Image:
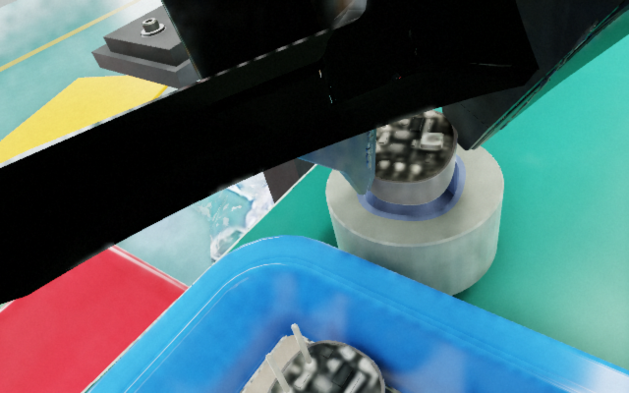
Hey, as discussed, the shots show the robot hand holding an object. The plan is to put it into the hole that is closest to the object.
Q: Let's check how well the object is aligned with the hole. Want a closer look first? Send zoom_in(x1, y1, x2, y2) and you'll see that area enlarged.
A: zoom_in(310, 90, 490, 270)
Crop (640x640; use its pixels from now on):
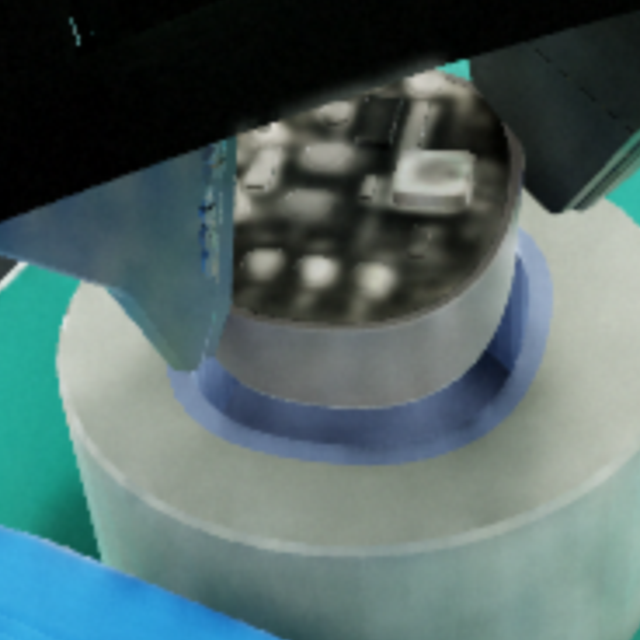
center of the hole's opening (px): (357, 315)
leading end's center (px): (357, 280)
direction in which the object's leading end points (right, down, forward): [0.25, 0.62, 0.75]
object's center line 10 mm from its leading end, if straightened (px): (350, 178)
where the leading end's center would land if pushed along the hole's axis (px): (359, 320)
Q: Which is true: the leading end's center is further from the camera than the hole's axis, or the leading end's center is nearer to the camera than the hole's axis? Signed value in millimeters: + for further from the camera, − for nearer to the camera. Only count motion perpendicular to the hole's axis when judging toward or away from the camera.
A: -0.6
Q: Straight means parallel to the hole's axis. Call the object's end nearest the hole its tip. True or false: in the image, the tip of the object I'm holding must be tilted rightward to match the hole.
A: False
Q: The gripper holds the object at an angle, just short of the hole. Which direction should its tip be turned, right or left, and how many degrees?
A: Left, 2.2 degrees
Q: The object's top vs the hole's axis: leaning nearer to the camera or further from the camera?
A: nearer
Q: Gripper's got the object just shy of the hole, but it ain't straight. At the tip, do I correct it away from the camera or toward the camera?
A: Toward
